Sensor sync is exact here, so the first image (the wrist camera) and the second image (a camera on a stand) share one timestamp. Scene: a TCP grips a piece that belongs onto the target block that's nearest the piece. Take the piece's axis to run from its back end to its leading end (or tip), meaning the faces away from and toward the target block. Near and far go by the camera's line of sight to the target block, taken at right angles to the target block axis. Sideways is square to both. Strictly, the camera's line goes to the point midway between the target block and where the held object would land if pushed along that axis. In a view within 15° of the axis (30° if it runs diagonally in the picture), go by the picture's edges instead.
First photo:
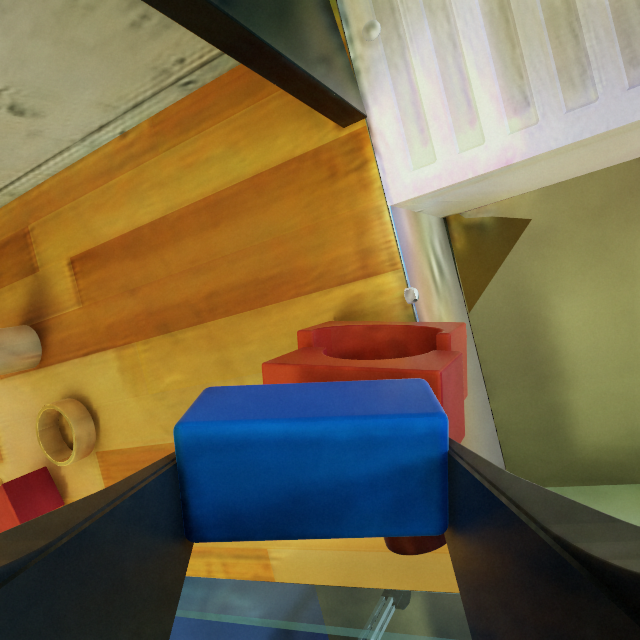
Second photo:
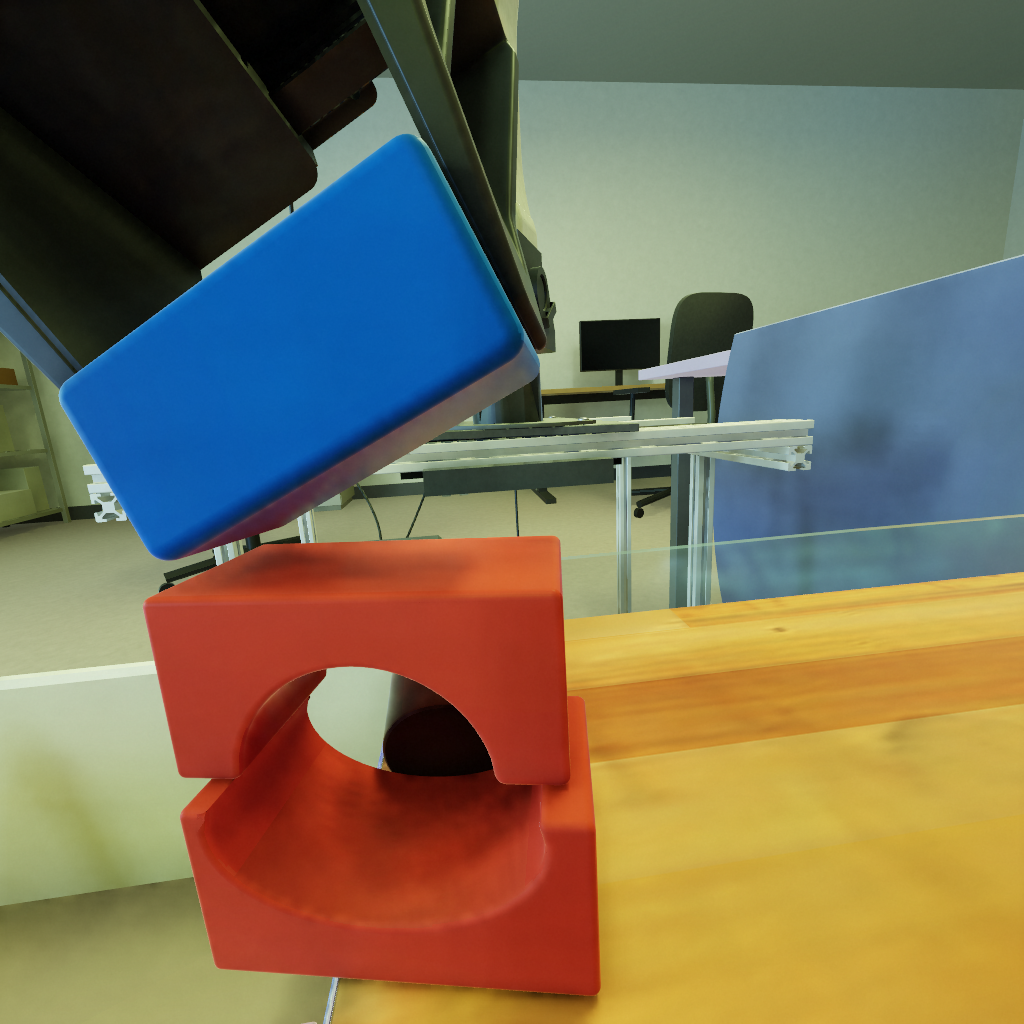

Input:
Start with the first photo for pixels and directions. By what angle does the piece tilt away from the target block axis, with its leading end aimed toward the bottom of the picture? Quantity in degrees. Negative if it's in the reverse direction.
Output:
-18

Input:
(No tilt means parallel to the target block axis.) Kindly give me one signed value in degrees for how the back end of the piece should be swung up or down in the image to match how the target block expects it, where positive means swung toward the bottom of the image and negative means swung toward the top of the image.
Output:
-18°

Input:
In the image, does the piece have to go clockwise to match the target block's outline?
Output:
No.

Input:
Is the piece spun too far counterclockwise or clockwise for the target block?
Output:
Clockwise

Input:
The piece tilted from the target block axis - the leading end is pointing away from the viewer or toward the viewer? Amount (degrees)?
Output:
away, 19 degrees

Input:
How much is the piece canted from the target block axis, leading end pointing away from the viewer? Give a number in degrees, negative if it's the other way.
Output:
19

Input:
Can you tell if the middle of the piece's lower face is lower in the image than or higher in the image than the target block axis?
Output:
higher
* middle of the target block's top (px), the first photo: (344, 413)
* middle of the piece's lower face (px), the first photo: (317, 430)
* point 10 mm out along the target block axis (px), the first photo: (329, 424)
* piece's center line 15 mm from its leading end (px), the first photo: (315, 455)
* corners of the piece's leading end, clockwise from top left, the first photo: (204, 385), (425, 376), (426, 474), (214, 482)
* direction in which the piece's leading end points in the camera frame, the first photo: [0.02, -0.18, 0.98]
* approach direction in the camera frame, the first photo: [0.46, -0.13, 0.88]
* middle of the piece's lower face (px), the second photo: (371, 462)
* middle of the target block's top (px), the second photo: (379, 561)
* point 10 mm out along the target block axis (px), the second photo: (372, 502)
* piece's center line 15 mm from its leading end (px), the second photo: (322, 377)
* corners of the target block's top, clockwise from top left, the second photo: (134, 599), (261, 541), (561, 532), (563, 592)
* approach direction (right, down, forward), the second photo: [0.05, 0.98, 0.21]
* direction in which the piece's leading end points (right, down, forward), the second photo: [0.48, 0.87, 0.08]
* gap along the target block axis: 16.5 mm
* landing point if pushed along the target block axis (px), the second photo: (382, 561)
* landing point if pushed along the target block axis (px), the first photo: (342, 412)

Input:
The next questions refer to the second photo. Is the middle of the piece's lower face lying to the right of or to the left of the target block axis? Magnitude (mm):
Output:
right, 0.6 mm
